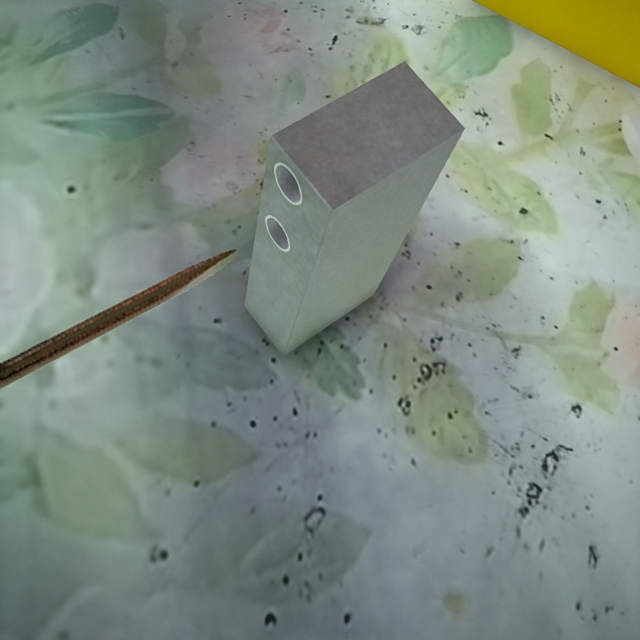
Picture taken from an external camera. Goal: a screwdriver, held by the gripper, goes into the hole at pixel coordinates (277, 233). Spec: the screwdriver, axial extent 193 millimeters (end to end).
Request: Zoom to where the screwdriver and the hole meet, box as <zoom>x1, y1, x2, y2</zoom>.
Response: <zoom>60, 140, 320, 400</zoom>
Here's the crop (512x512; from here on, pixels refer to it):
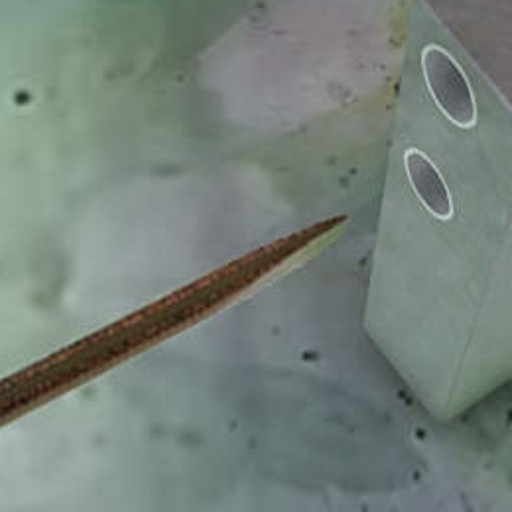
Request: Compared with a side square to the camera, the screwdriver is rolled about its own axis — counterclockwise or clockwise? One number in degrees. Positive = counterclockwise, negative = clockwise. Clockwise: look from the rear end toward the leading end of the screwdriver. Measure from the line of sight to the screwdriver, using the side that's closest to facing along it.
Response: 22
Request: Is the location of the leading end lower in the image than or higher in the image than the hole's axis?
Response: higher
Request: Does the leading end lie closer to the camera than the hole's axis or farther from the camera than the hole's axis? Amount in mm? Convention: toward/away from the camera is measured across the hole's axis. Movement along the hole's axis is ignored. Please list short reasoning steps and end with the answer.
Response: Leading end at (343, 224), hole at (428, 184)
Gap along the axis ≈ 16.4 mm
Pushed straight in, it lands at (443, 164)
Its miss has a component of 23.4 px closer to the camera
Scale that way ≈ 2.57 px/mm
Offset = 23.4 / 2.57 = 9.1 mm
Final answer: closer, 9.1 mm
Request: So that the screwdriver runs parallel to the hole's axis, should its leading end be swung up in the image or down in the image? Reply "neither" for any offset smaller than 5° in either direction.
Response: neither
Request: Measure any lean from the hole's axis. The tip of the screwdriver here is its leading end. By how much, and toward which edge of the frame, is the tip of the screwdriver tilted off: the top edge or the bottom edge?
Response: 4° toward the bottom edge
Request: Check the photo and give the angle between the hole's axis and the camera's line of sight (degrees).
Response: 70°
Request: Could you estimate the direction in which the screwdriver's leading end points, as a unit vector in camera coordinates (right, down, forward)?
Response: [0.80, -0.47, 0.38]
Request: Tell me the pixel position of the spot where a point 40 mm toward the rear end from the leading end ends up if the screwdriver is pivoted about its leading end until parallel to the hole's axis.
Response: (76, 388)
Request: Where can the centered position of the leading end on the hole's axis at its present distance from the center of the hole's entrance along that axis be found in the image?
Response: (332, 243)
